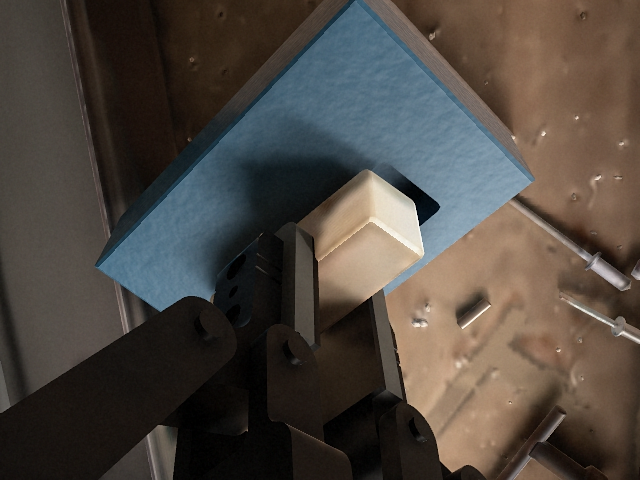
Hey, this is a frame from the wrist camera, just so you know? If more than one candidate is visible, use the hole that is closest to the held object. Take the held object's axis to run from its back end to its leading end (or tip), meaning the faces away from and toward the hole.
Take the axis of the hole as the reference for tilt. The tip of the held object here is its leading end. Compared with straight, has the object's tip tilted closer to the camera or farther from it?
Closer to the camera.
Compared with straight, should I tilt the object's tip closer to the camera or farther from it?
Farther from the camera.
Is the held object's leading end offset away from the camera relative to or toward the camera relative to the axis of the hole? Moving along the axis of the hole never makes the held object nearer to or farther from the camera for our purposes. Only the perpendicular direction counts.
toward
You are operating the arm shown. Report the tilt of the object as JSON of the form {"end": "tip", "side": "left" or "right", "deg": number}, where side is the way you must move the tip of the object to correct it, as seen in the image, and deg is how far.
{"end": "tip", "side": "right", "deg": 2}
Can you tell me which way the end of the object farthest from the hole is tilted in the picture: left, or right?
Right
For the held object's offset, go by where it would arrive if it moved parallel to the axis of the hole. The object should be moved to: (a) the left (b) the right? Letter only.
b
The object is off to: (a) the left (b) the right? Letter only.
a
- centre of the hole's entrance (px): (325, 259)
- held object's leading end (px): (307, 252)
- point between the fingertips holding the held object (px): (309, 295)
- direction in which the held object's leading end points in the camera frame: [-0.01, -0.63, 0.78]
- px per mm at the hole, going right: 3.8
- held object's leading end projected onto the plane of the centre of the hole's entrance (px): (307, 246)
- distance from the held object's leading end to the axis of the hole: 6.2 mm
